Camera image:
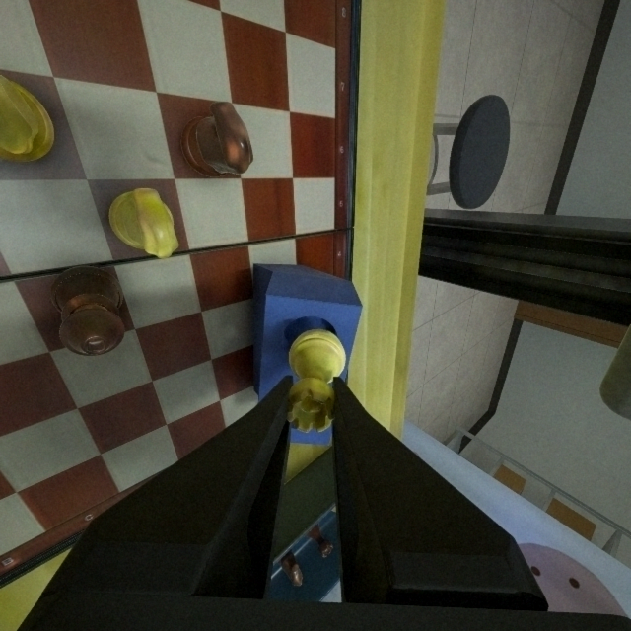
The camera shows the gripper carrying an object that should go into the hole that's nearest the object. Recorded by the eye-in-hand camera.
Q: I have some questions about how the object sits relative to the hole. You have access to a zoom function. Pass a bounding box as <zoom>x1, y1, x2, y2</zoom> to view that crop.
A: <zoom>240, 230, 410, 400</zoom>
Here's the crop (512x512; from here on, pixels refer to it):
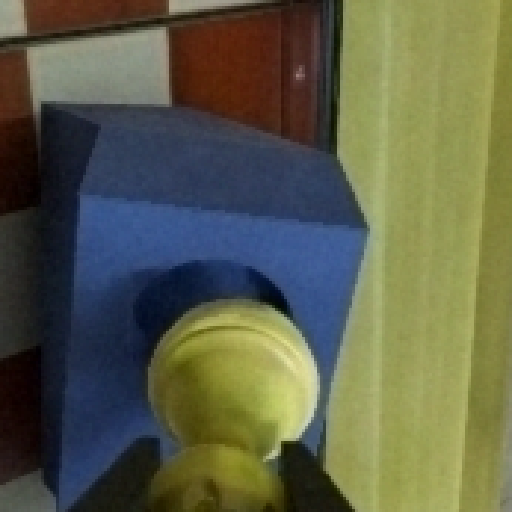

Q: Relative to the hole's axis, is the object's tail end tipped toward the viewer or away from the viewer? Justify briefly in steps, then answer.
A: Leading end at (235,363)
30 mm back along its center line: (220,485)
If it were straight, that would be at (245,500)
The difference has a component of 14.4 px toward the viewer
At about 6.21 px/mm, that's 14.4 / 6.21 = 2.3 mm
Its tail end leans asin(2.3 / 30) = 4° that way, so its leading end points away from the viewer
So: toward

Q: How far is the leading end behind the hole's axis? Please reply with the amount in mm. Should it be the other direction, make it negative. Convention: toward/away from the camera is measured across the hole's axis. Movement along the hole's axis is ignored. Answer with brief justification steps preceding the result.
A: Leading end at (235,363), hole at (211,334)
Gap along the axis ≈ 12.2 mm
Pushed straight in, it lands at (232,322)
Its miss has a component of 10.5 px toward the viewer
Scale that way ≈ 5.06 px/mm
Offset = 10.5 / 5.06 = 2.1 mm
So: -2.1
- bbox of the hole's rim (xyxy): [127, 259, 294, 402]
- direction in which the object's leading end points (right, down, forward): [0.07, -0.38, 0.92]
